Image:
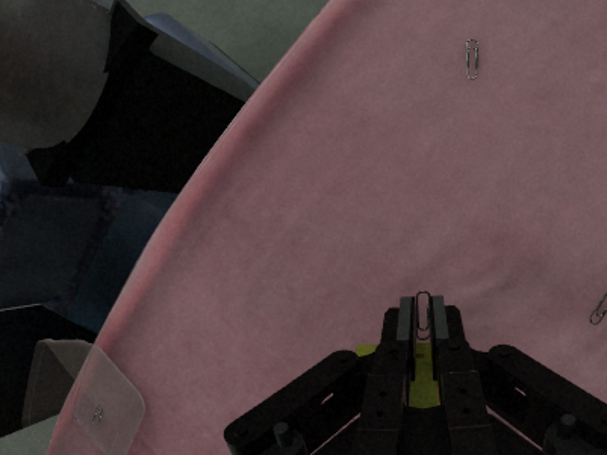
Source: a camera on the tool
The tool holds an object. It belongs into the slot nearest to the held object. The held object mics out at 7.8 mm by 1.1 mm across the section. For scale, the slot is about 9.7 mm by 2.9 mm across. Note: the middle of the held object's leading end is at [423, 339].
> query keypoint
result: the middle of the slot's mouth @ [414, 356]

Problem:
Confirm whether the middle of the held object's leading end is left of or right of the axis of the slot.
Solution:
right

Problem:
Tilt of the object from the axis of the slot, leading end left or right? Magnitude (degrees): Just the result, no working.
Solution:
left, 5 degrees

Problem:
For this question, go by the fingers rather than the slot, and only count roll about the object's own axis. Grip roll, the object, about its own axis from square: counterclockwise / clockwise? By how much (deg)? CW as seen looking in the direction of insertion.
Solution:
Hard to tell from this view: somewhere between 7 degrees clockwise and 29 degrees counterclockwise. A closer look or another angle would help.

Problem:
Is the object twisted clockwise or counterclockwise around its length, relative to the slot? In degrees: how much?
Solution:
Unclear from this view: probably between 4 degrees counterclockwise and 40 degrees counterclockwise. A closer look or another angle would help.

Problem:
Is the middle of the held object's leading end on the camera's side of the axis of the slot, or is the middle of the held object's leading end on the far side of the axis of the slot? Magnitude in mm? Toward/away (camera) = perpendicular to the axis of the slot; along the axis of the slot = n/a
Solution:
far side, 9 mm

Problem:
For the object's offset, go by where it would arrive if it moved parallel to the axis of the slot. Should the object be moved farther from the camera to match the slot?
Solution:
No
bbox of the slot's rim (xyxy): [404, 353, 424, 358]
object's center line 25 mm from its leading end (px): [422, 297]
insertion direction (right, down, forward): [0.13, 0.92, 0.36]
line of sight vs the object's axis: 53 degrees
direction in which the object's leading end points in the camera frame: [0.05, 0.93, 0.36]
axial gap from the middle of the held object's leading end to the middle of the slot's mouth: 2 mm
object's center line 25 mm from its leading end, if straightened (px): [417, 297]
